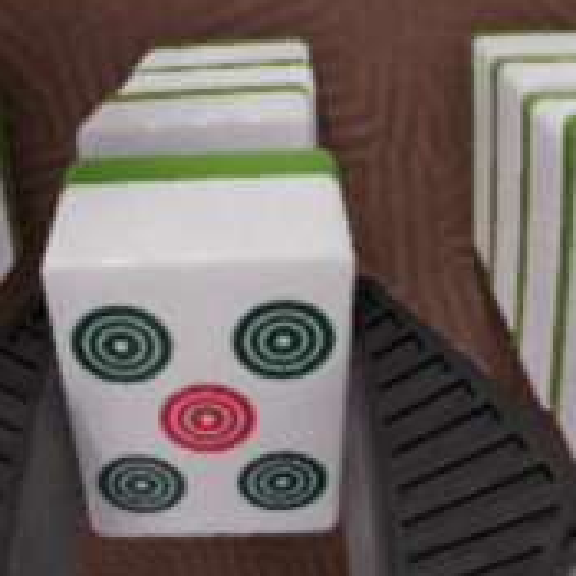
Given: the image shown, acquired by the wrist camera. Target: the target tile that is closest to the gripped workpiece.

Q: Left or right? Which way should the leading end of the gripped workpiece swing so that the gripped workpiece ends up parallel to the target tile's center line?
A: Right
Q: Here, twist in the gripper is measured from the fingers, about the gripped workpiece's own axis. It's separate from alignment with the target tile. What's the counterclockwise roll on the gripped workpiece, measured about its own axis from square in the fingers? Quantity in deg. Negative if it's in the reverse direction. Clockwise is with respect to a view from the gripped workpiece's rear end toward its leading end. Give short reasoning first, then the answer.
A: Across its leading end, its midline runs from (88, 302) to (331, 293)
Square in the fingers, that would run from (89, 302) to (331, 293)
So it's rolled about 0°
Answer: 0
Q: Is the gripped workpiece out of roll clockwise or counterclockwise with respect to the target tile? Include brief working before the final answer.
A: Across its leading end, its midline runs from (88, 302) to (331, 293)
Matched to the target tile, that would run from (89, 305) to (331, 290)
So it's rolled about 2° clockwise
Answer: Clockwise
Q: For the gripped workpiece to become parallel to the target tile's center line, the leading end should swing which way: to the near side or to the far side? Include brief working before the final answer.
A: If it were straight, the gripped workpiece would be seen about 25° from end-on
It's seen about 38° from end-on
Its rear end leans 38 - 25 = 13° to the far side, so its leading end points to the near side
Answer: Far side
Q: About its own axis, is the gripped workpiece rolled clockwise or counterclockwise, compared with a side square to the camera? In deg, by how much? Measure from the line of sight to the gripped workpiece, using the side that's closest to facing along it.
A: 4 degrees counterclockwise
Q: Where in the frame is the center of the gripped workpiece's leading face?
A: (209, 298)
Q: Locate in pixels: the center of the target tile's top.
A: (203, 275)
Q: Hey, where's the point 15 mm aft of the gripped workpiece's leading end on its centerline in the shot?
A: (208, 366)
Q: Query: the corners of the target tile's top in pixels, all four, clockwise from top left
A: (71, 127), (311, 112), (322, 409), (110, 413)
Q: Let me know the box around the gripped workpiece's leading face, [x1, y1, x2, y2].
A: [65, 143, 334, 420]
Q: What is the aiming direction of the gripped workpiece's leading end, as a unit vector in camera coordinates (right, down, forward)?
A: [0.06, -0.59, 0.81]
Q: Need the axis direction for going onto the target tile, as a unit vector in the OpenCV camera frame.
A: [0.14, -0.38, 0.91]
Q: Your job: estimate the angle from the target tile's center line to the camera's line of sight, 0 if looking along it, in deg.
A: 23
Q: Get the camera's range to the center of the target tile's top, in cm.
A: 14.6 cm
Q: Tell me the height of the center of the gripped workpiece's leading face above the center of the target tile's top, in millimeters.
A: 9.0
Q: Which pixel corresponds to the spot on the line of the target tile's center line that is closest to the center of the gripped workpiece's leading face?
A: (197, 298)
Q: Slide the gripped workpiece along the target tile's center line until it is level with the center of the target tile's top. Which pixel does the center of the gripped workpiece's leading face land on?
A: (214, 274)
